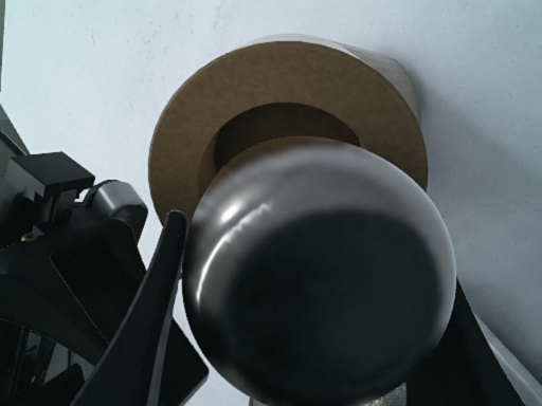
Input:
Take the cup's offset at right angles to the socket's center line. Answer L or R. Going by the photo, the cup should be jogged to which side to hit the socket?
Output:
L
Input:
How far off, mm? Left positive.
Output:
-2.2 mm
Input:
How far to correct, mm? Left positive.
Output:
2.2 mm
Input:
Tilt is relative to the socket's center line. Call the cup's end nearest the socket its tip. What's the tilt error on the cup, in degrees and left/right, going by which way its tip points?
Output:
8.8° left
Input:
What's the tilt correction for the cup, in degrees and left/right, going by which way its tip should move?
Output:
8.8° right
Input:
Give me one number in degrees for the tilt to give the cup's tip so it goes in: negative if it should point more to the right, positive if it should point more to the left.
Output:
-8.8°
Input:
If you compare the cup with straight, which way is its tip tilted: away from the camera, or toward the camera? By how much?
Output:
Away from the camera, 13.1 degrees
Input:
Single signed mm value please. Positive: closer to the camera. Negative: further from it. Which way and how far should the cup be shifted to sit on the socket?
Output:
8.5
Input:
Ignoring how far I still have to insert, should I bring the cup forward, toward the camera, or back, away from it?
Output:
I should bring it forward.
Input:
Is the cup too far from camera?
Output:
Yes
